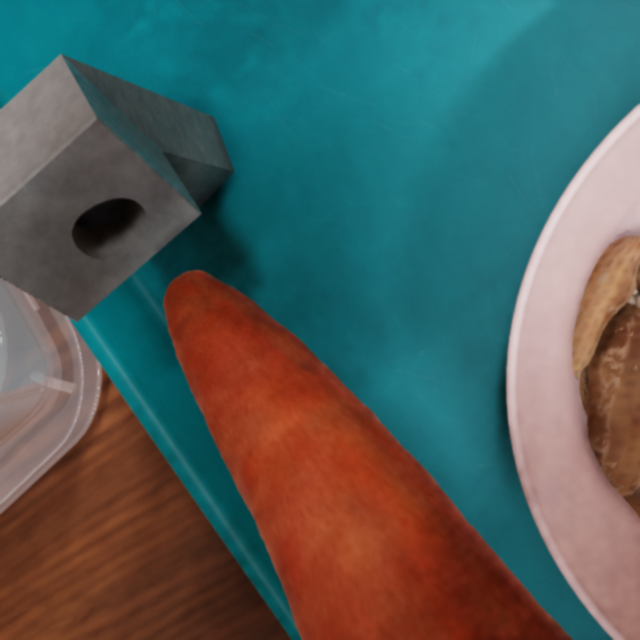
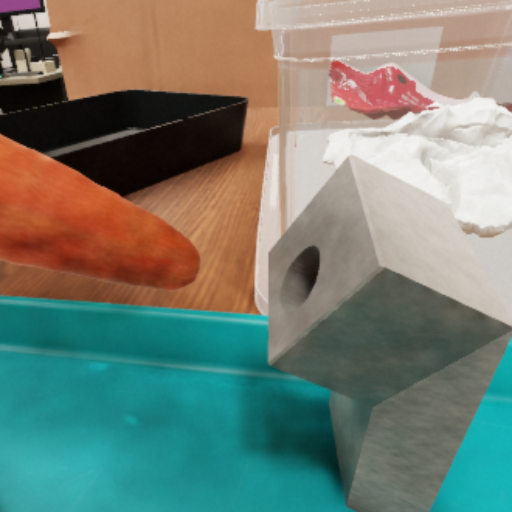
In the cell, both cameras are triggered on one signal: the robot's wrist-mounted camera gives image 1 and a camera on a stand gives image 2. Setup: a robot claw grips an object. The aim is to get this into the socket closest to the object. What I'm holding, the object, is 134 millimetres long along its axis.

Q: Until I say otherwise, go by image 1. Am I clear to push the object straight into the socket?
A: Not yet. Tilt the object's rear end 2° left and 4° away from the camera, pivoting on its leading end. Shift the object 6.7 mm left and 1.7 mm toward the camera. Then slide it straight in.
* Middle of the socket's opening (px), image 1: (111, 228)
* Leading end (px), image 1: (183, 282)
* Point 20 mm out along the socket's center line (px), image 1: (145, 298)
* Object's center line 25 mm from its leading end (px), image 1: (243, 376)
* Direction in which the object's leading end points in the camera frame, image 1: [-0.48, -0.59, 0.66]
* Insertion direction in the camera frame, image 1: [-0.46, -0.65, 0.61]
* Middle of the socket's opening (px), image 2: (299, 278)
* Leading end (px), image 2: (198, 273)
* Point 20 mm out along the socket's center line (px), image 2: (206, 237)
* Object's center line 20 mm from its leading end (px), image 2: (95, 229)
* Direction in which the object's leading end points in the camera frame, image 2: [0.90, 0.37, 0.23]
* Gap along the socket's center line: 18.9 mm
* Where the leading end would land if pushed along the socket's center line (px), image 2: (289, 312)
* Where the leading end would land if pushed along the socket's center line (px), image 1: (148, 219)
